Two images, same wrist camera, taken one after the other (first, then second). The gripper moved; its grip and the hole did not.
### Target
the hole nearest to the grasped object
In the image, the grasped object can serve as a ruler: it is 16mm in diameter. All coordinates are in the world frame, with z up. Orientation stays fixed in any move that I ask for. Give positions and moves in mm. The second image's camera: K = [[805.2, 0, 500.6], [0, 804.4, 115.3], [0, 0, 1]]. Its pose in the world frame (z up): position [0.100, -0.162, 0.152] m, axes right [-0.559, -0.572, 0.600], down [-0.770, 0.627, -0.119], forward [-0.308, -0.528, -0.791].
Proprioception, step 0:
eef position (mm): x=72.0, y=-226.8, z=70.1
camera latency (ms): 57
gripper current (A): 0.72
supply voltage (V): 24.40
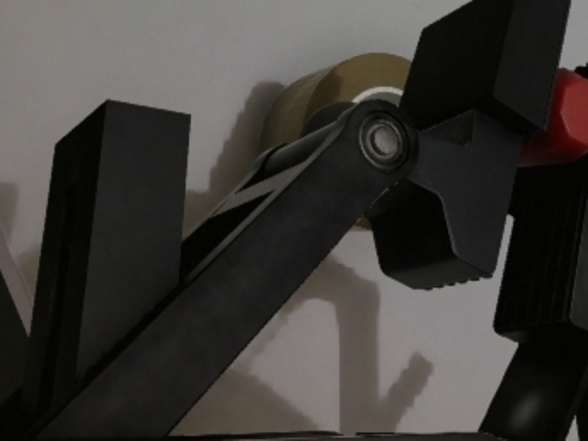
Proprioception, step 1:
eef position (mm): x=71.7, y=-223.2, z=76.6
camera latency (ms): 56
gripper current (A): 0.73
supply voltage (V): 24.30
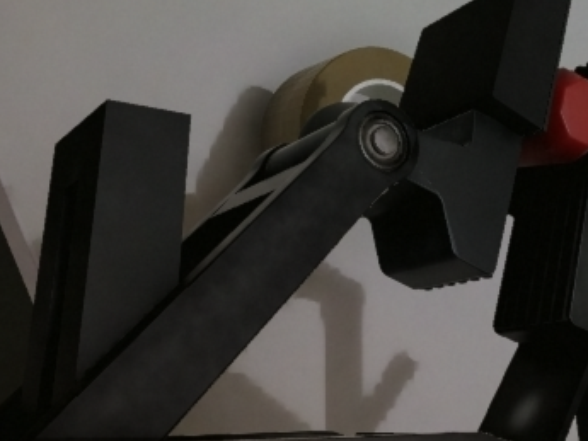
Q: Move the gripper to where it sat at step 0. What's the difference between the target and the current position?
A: x=0.3, y=-3.6, z=-6.5
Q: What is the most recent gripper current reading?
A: 0.73 A
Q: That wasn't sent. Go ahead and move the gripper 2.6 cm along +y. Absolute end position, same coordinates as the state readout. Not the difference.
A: x=71.7, y=-197.2, z=76.6
